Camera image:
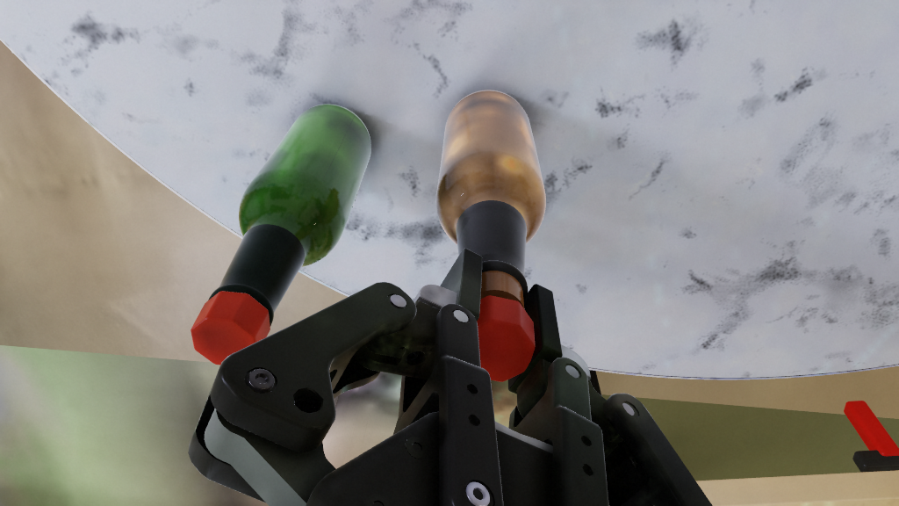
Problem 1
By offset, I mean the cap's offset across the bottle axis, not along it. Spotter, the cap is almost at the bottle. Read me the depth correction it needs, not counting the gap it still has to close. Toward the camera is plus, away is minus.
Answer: +2 mm
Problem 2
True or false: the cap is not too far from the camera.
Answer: False
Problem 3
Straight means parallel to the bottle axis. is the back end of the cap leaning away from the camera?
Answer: no
